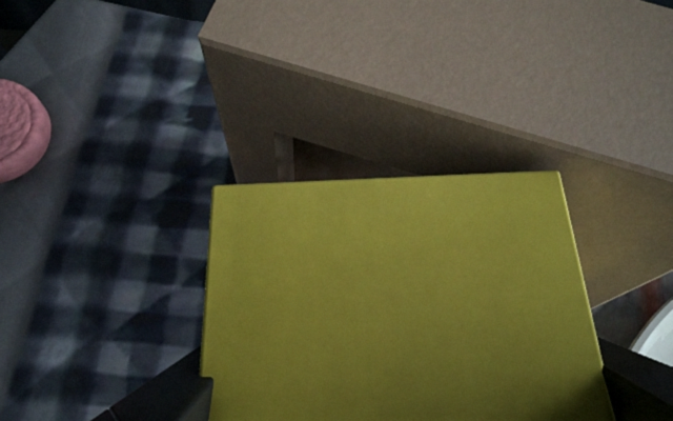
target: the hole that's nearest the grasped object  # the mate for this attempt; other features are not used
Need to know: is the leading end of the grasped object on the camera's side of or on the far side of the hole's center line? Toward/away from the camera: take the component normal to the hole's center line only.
camera's side
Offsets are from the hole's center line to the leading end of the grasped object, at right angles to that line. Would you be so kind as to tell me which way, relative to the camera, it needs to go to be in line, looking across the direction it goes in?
Away from the camera
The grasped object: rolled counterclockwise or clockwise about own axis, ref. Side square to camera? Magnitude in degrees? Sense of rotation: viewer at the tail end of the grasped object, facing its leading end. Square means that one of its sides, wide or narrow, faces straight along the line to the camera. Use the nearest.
clockwise, 3°
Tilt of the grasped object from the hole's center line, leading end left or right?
left
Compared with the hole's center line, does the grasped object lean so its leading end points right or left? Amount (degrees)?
left, 19°
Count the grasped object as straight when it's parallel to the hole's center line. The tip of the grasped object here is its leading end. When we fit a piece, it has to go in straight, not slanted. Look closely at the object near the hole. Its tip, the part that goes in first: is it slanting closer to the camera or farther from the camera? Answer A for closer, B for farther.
B
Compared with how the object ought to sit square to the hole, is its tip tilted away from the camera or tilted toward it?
Away from the camera
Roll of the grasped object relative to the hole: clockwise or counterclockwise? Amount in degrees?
counterclockwise, 5°
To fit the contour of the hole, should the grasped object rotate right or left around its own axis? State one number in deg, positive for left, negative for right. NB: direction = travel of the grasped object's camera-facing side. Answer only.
-5
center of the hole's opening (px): (391,226)
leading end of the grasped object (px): (378,241)
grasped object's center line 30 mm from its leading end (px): (388,386)
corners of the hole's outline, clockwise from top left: (273,131), (557,216), (473,292), (283,233)
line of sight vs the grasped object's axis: 69°
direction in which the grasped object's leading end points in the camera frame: [-0.03, -0.91, 0.42]
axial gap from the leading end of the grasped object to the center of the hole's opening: 1.14 cm
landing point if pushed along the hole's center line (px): (392,196)
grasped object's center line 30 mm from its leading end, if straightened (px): (336,380)
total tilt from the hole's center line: 19°
